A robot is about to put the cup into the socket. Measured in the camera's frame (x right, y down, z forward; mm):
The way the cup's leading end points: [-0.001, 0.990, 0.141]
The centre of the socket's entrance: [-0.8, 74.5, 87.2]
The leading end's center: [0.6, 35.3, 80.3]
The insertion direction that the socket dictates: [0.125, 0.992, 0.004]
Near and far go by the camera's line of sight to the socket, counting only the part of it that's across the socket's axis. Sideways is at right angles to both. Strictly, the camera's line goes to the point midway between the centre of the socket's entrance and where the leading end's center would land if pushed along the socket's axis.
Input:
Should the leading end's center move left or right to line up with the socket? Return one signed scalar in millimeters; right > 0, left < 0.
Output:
-5.7
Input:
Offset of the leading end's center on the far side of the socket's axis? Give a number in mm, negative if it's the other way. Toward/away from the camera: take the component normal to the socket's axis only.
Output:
-7.3
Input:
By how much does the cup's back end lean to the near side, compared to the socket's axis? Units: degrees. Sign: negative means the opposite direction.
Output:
9
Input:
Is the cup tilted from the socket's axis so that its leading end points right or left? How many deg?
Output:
6 deg left
